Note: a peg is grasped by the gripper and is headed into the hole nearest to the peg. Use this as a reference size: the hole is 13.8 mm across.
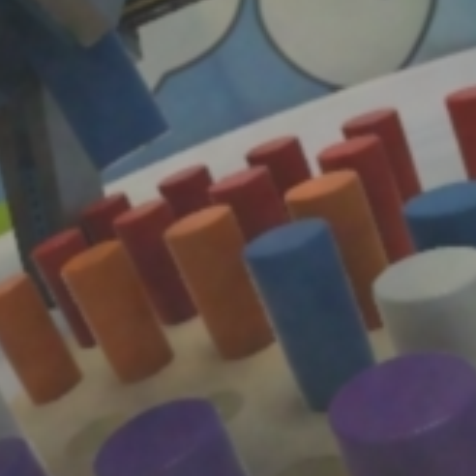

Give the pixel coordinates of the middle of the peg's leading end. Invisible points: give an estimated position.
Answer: (135, 151)
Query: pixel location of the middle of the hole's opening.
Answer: (208, 412)
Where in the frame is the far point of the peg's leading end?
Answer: (135, 152)
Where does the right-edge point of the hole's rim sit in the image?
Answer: (243, 396)
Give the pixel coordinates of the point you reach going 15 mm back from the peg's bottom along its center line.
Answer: (90, 76)
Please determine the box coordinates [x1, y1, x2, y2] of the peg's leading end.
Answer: [97, 129, 173, 173]
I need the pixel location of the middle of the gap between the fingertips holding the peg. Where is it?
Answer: (51, 36)
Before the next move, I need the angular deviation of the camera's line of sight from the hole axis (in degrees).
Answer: 64°
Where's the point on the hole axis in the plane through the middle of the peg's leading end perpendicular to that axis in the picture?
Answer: (93, 172)
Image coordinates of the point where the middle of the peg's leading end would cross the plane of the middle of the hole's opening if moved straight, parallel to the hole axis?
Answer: (244, 391)
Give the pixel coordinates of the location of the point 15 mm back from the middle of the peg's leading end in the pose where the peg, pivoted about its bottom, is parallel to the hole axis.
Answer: (98, 70)
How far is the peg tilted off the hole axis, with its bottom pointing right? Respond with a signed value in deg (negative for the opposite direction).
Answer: 6
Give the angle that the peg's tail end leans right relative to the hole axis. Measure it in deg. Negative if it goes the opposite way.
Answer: -6
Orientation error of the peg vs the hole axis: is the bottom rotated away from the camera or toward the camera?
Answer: Toward
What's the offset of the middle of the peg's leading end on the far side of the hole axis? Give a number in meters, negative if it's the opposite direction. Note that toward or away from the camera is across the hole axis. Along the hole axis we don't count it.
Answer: 0.0017
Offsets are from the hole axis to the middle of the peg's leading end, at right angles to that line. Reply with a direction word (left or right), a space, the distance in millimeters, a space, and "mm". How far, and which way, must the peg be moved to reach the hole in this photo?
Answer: left 7.7 mm
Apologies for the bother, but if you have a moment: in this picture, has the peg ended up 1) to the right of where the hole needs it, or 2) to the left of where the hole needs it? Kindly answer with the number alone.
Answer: 1
